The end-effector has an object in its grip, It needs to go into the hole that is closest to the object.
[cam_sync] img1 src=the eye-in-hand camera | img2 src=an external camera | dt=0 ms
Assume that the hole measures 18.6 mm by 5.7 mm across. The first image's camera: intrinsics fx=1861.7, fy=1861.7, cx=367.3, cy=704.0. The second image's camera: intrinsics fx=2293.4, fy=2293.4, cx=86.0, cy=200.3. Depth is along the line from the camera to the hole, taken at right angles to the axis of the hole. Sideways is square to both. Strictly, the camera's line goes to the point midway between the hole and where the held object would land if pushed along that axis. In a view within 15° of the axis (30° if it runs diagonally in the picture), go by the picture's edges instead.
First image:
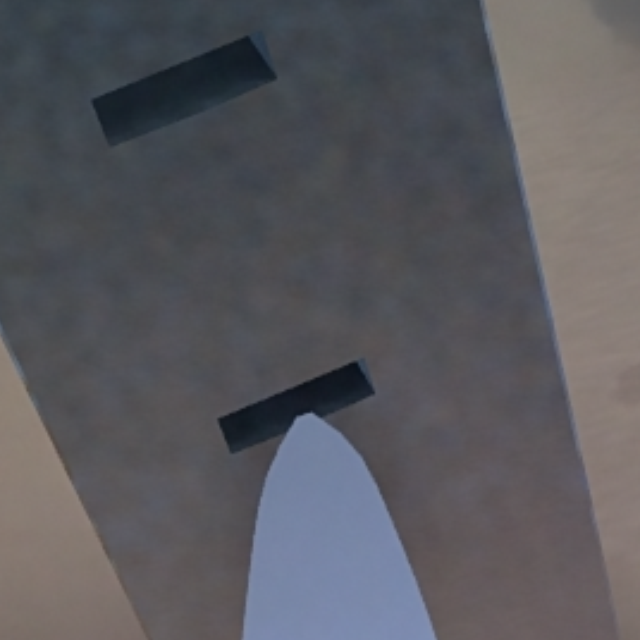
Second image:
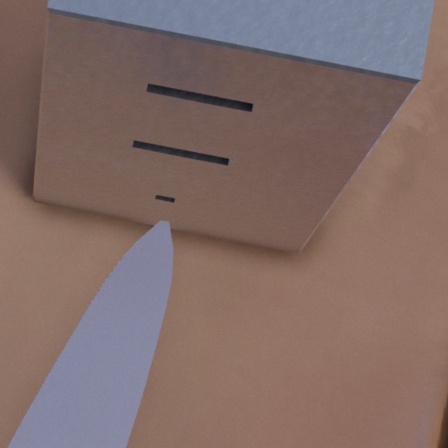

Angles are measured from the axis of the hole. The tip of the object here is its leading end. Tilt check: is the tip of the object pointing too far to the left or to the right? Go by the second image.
right

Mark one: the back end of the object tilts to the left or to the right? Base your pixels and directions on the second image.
left

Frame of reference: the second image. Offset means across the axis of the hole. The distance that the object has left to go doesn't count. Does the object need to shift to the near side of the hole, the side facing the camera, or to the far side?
far

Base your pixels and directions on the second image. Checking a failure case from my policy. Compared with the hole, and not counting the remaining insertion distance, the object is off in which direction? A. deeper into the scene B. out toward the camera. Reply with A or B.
B

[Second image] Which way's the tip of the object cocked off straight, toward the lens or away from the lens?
Away

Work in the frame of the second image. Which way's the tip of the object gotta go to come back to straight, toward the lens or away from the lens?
Toward

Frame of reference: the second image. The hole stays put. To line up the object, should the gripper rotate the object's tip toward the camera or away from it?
Rotate the tip 3° toward the camera.
